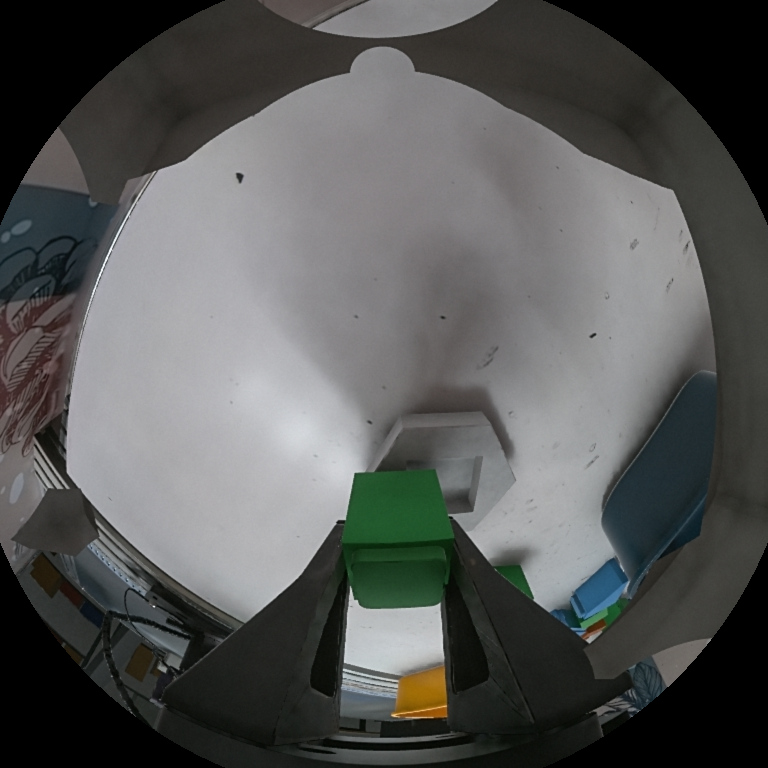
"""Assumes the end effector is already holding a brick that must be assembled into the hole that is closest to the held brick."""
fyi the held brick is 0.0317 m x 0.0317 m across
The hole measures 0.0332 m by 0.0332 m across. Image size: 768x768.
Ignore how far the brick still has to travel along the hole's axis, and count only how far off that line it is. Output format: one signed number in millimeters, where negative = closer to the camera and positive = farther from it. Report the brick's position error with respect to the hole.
-5

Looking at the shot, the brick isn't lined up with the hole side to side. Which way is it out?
Left

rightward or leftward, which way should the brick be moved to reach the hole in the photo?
rightward

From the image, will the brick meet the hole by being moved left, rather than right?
No

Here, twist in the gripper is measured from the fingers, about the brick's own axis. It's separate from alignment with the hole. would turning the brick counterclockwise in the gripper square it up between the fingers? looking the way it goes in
no

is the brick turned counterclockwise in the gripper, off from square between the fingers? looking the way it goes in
yes

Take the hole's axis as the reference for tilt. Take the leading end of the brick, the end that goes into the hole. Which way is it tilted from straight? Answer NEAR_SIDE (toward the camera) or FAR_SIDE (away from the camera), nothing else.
FAR_SIDE
